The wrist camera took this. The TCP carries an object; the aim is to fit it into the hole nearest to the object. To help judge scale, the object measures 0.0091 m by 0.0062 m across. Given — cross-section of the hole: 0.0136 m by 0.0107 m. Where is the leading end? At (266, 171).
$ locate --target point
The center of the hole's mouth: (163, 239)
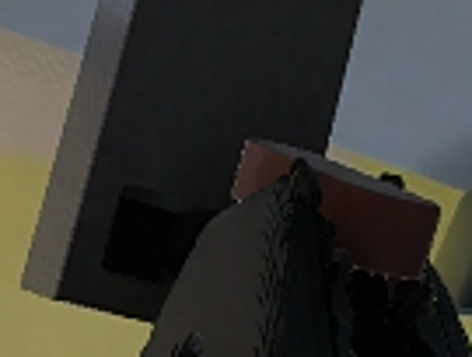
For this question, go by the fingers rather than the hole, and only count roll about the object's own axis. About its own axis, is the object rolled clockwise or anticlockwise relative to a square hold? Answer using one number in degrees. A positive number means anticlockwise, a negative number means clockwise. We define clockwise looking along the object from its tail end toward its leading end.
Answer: 7
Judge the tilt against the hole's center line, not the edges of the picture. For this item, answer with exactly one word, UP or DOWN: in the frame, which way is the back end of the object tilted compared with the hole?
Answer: DOWN
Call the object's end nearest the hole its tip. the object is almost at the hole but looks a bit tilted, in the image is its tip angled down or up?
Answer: its tip is angled up.
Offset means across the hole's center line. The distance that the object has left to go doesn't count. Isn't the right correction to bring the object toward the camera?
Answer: Yes
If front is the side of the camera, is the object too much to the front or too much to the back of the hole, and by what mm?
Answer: Too much to the back, 4.1 mm.
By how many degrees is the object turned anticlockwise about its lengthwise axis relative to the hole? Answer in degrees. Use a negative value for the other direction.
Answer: 4
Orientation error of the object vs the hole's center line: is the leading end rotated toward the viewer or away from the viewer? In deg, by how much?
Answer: Away, 4°
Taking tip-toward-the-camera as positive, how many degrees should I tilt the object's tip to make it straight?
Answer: 4 degrees
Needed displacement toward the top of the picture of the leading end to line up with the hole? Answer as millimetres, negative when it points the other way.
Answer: -7.4
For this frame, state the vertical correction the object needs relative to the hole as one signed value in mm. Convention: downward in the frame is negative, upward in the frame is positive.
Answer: -7.4 mm
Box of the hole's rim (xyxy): [100, 181, 224, 295]
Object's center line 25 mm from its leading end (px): (378, 227)
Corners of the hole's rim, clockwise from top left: (123, 181), (224, 211), (203, 295), (100, 268)
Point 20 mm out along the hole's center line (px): (228, 244)
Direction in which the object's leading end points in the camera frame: [-0.33, -0.20, 0.92]
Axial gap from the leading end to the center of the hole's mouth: 20.9 mm
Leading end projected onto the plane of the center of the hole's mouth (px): (194, 178)
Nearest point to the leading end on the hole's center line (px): (231, 244)
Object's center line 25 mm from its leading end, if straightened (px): (399, 158)
